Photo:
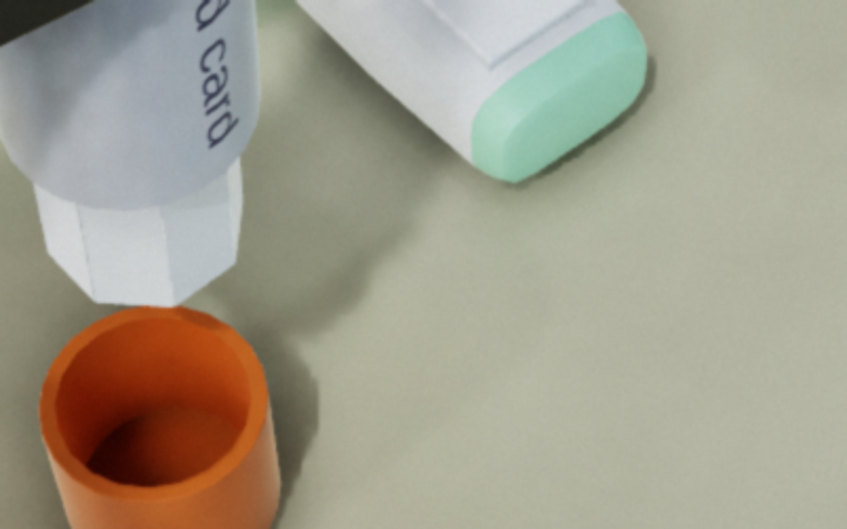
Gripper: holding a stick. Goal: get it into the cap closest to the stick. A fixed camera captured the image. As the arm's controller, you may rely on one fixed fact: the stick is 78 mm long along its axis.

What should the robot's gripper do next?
Shift the stick 3 mm left and 1 mm closer to the camera. Then push it straight in.
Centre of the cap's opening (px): (152, 400)
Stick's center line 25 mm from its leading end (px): (117, 31)
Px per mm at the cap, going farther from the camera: 9.2
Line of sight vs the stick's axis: 35°
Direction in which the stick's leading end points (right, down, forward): [0.03, 0.47, 0.88]
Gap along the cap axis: 25 mm
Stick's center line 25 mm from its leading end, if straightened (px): (106, 30)
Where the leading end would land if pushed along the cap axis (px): (177, 383)
